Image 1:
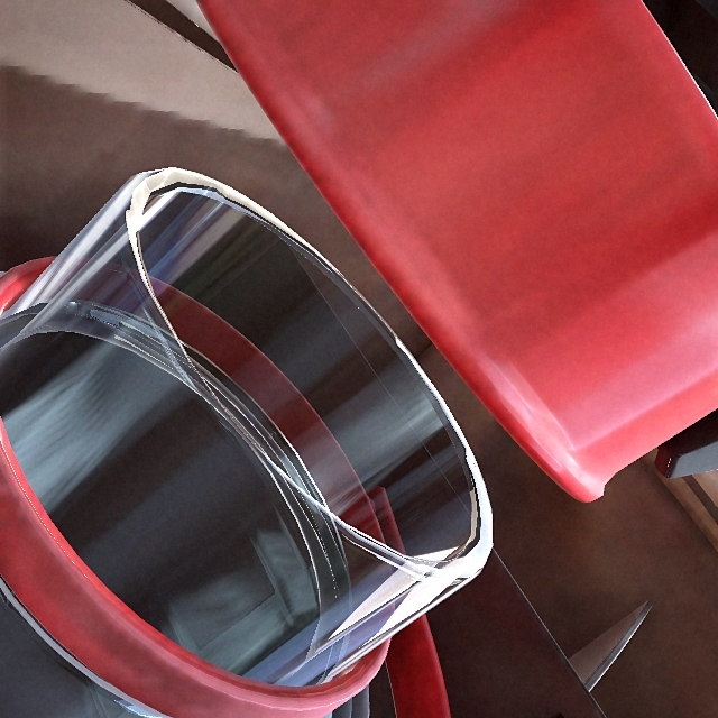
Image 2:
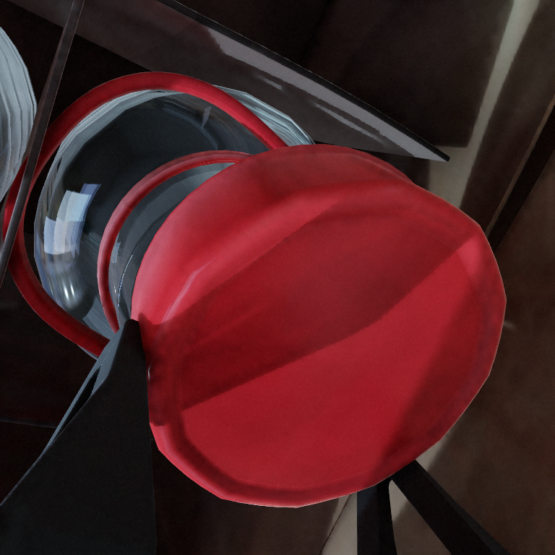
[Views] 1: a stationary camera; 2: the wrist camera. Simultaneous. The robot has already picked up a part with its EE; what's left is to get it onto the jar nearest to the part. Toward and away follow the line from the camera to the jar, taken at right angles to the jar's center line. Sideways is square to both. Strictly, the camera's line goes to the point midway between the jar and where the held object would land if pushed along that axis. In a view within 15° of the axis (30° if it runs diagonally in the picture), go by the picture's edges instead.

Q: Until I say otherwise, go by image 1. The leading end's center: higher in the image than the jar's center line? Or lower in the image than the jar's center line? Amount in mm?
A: higher, 9 mm
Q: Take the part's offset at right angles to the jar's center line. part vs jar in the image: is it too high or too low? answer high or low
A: high
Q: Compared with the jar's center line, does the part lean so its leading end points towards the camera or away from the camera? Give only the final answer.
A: towards
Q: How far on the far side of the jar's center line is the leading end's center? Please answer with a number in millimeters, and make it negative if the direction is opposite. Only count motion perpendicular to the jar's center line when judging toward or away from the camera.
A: -10
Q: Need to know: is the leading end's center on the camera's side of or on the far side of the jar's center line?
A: camera's side
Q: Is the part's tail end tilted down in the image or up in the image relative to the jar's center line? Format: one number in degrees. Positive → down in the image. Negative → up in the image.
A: 5
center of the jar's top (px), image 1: [331, 355]
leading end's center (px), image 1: [400, 228]
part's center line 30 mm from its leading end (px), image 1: [547, 117]
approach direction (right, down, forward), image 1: [-0.72, 0.62, 0.31]
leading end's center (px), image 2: [299, 308]
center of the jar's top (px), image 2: [249, 304]
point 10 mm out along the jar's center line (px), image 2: [257, 315]
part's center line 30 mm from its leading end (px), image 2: [334, 359]
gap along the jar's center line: 28 mm
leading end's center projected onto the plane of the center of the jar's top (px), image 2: [270, 279]
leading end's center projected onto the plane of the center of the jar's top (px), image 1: [286, 331]
